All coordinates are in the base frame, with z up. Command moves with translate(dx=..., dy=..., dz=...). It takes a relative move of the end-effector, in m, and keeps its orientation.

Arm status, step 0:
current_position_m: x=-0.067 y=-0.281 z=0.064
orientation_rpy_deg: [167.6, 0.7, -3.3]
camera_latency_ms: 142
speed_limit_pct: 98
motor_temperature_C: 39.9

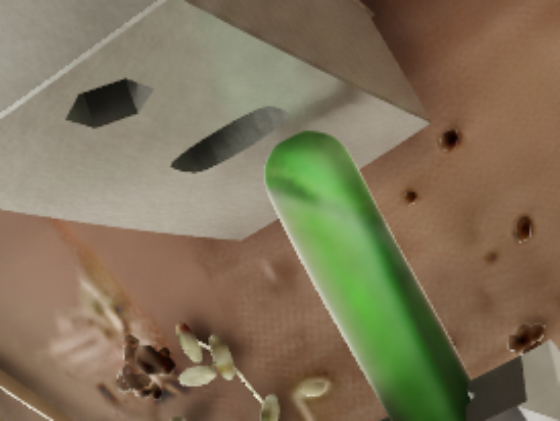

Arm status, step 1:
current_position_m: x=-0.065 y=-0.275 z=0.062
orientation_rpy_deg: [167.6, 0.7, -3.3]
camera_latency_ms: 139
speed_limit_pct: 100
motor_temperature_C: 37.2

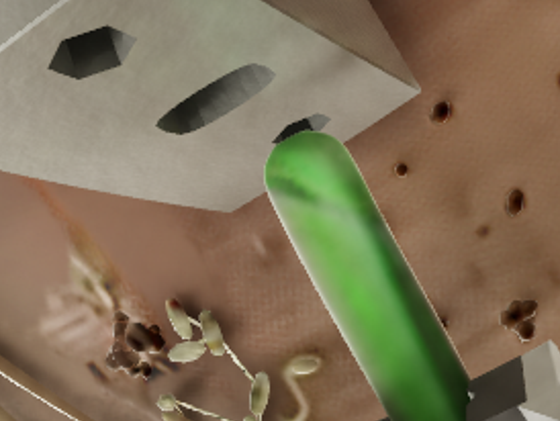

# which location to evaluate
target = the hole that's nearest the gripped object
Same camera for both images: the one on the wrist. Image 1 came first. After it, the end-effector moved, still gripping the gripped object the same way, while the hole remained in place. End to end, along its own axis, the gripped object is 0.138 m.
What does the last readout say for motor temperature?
37.2 C
